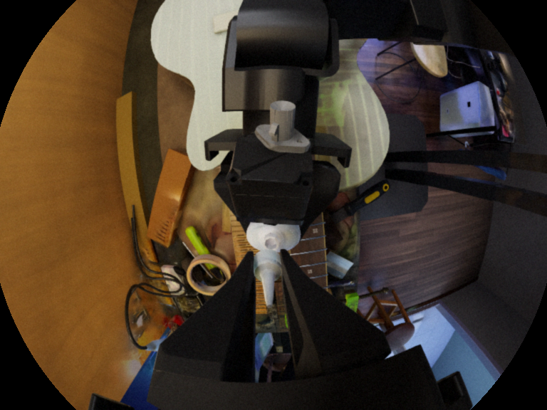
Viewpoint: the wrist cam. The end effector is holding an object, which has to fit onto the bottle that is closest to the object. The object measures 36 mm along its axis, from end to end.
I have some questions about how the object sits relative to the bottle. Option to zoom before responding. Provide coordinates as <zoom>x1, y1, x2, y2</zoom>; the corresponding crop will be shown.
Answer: <zoom>230, 200, 340, 310</zoom>
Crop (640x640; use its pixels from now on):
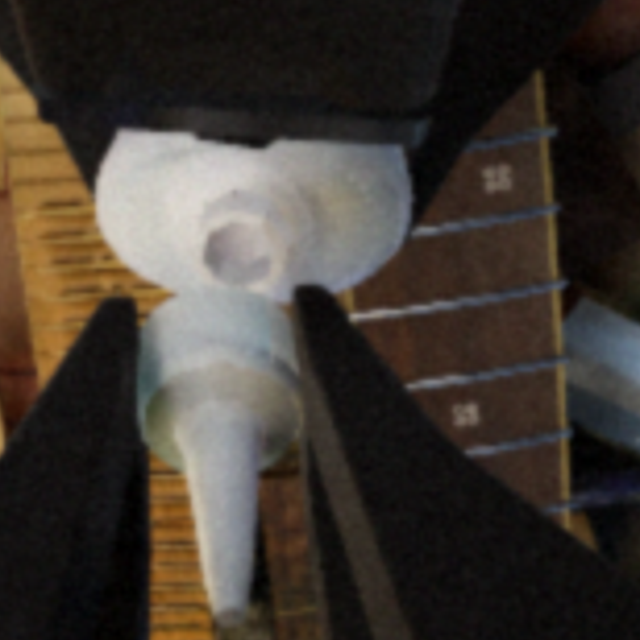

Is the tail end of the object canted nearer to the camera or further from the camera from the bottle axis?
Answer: further
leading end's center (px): (217,351)
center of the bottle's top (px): (239,254)
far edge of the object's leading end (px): (206,412)
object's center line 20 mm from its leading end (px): (223,485)
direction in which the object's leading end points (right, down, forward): [-0.05, -0.35, 0.94]
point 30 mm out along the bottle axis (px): (221,369)
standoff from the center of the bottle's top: 30 mm
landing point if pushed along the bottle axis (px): (236,238)
